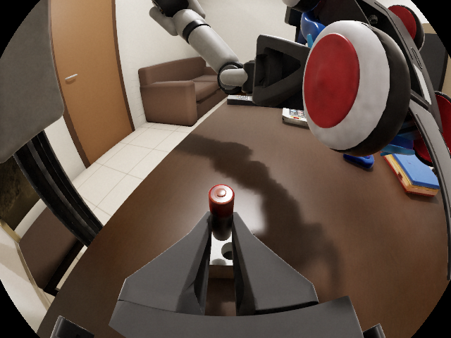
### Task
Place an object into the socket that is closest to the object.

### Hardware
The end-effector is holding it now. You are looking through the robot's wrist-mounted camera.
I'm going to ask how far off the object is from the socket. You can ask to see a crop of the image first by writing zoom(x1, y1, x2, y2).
zoom(180, 180, 280, 280)
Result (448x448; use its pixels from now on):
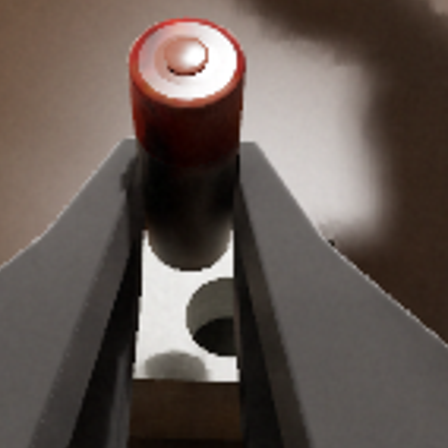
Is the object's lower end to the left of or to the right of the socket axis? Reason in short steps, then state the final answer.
Lower end at [189, 236], socket at [231, 316]
Gap along the axis ≈ 27.9 mm
Pushed straight in, it lands at [192, 302]
Its miss has a component of 39.3 px left
Scale that way ≈ 5.1 px/mm
Offset = 39.3 / 5.1 = 7.7 mm
=> Left
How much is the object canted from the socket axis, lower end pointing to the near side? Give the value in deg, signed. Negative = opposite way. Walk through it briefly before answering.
If it were straight, the object would be seen about 29° from end-on
It's seen about 25° from end-on
Its rear end leans 29 - 25 = 4° to the near side, so its lower end points to the far side
=> -4
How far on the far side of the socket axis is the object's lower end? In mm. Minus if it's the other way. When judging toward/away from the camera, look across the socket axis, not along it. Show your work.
Lower end at [189, 236], socket at [231, 316]
Gap along the axis ≈ 27.9 mm
Pushed straight in, it lands at [192, 302]
Its miss has a component of 13.1 px to the far side
Scale that way ≈ 4.5 px/mm
Offset = 13.1 / 4.5 = 2.9 mm
=> 2.9
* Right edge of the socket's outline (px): [277, 315]
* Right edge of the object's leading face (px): [231, 236]
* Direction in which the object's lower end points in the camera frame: [-0.01, 0.72, 0.69]
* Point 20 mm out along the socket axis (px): [234, 272]
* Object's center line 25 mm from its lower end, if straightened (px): [186, 151]
